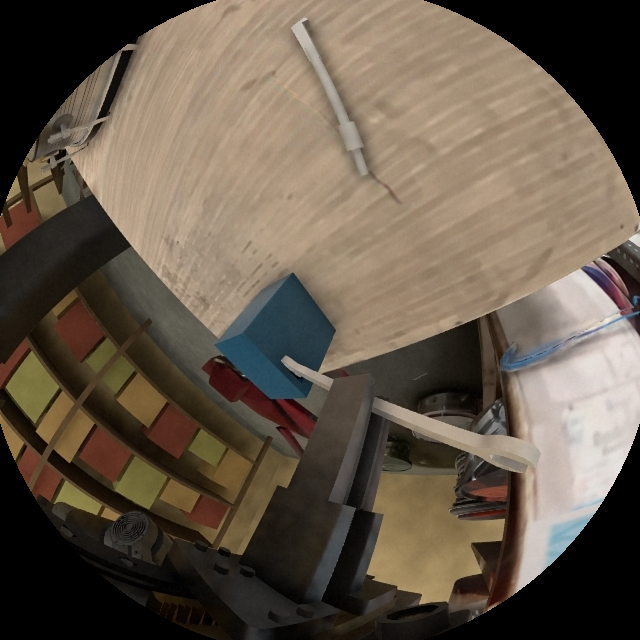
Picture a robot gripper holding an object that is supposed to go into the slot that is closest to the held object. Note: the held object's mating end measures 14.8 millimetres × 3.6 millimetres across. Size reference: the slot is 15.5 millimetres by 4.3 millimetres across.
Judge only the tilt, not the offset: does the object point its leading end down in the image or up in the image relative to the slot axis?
Up

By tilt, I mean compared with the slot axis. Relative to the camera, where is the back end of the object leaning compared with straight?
Toward the camera

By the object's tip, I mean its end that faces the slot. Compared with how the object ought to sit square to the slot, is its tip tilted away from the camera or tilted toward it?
Away from the camera

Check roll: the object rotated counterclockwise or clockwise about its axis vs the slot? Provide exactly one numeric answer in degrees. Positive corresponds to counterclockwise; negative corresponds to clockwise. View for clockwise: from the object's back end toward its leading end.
+2

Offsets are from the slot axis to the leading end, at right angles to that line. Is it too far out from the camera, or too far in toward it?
Too far in toward the camera, 9.3 mm.
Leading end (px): (287, 363)
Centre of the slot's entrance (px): (295, 373)
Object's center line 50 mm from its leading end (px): (338, 388)
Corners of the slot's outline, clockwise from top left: (289, 362), (304, 378), (301, 383), (286, 368)
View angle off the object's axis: 29°
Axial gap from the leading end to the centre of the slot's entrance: 0.0038 m
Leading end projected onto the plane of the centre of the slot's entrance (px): (283, 364)
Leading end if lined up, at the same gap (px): (299, 372)
